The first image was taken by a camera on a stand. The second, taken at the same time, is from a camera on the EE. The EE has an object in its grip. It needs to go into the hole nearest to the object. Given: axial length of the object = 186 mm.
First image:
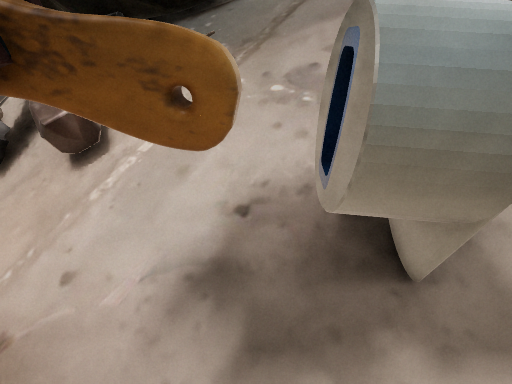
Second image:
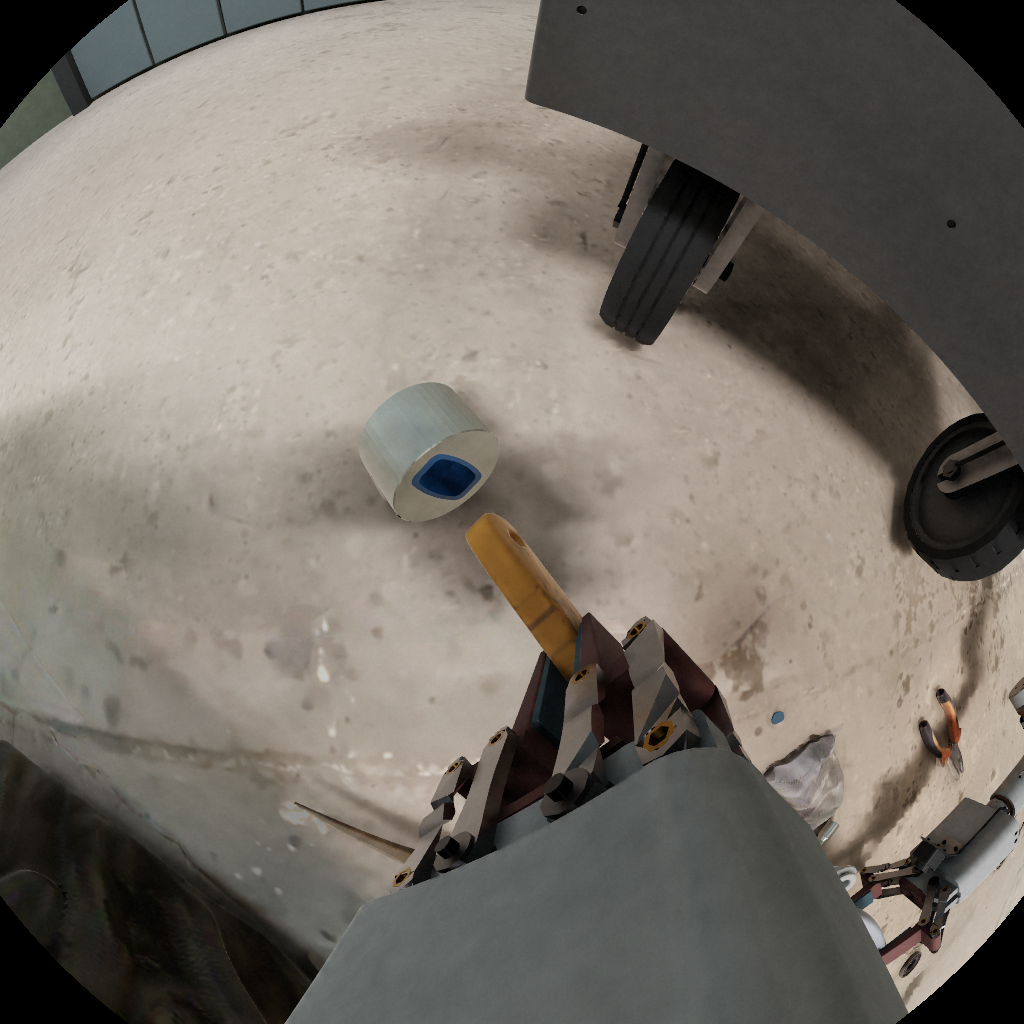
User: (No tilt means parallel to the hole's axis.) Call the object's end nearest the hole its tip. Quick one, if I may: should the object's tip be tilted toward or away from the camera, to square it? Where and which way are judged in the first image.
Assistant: Toward
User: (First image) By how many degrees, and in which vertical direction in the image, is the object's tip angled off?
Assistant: 10.0° down
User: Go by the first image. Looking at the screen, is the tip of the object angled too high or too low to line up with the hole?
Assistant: Too low
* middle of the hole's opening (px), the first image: [334, 115]
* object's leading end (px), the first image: [237, 107]
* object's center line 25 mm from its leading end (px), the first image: [162, 87]
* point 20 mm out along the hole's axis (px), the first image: [273, 110]
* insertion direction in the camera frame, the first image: [1.00, 0.09, -0.04]
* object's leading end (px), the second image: [485, 525]
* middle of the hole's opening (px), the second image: [449, 479]
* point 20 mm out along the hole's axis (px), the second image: [471, 507]
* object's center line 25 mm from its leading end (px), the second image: [513, 563]
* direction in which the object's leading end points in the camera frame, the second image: [-0.52, -0.67, 0.53]
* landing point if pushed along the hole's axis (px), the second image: [448, 478]
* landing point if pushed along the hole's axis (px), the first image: [334, 114]
